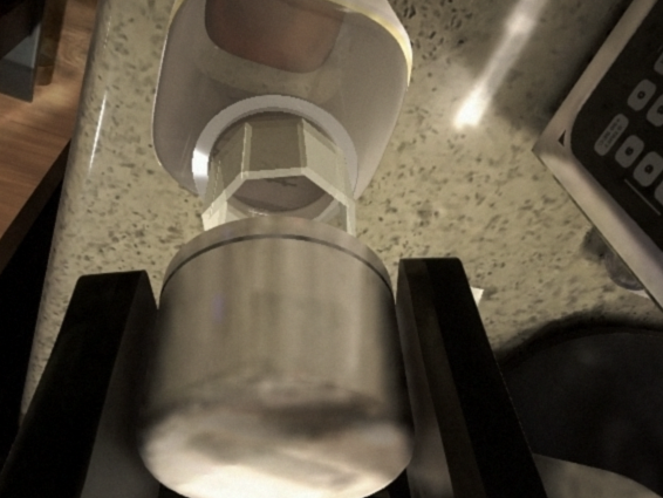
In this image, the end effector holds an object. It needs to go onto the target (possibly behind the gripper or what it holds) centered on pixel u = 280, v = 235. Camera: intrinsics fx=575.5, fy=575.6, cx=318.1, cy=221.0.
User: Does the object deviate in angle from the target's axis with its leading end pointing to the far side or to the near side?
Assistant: Near side
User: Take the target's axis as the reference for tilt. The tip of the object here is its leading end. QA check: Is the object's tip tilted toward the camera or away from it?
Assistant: The tip is tilted 9° toward the camera.
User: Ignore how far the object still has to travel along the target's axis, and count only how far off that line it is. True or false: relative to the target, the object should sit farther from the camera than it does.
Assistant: True
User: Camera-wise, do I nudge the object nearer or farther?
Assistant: farther
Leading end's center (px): (278, 297)
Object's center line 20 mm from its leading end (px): (277, 437)
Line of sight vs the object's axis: 50°
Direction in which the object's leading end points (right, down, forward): [-0.04, -0.67, 0.74]
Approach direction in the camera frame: [-0.06, -0.56, 0.83]
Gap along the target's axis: 18.2 mm
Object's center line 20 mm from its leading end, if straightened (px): (279, 422)
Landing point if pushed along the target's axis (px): (278, 222)
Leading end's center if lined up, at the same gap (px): (280, 311)
